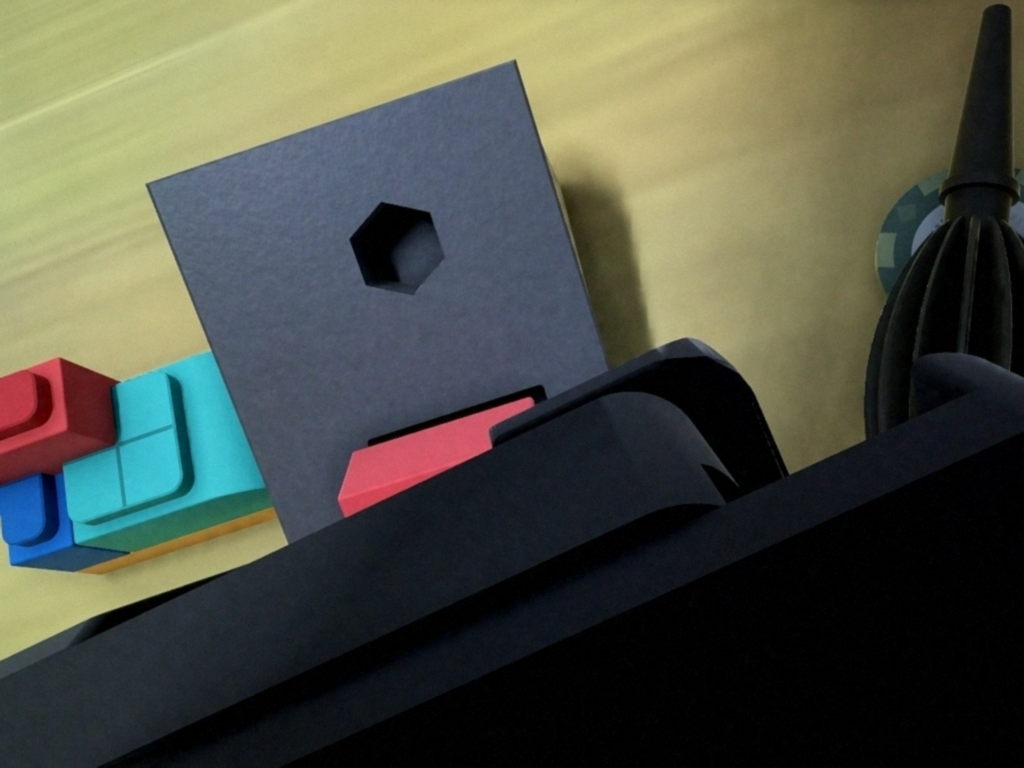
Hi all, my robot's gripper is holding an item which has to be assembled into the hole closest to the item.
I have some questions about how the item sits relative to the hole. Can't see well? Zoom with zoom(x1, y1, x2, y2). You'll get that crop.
zoom(280, 220, 680, 620)
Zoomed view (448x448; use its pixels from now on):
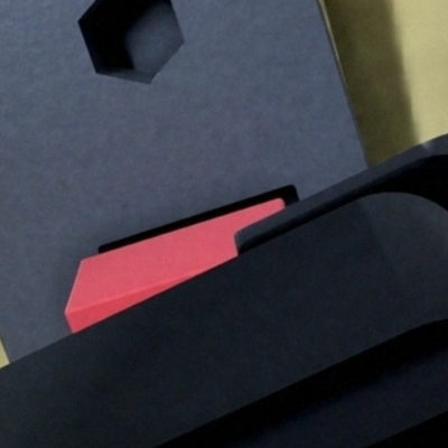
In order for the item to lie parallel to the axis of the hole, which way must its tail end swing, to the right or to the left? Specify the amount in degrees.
Left, 2°
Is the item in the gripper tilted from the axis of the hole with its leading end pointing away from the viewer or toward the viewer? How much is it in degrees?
Toward, 4°
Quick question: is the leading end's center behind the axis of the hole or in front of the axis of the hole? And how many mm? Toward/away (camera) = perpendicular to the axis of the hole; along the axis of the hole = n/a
In front, 0.2 mm
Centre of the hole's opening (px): (211, 263)
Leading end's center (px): (197, 275)
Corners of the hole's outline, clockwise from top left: (96, 246), (294, 183), (325, 279), (131, 341)
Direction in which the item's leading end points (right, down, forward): [-0.05, -0.28, 0.96]
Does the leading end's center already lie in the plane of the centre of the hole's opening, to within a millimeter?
No
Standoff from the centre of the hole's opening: 7.6 mm
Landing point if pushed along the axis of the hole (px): (198, 261)
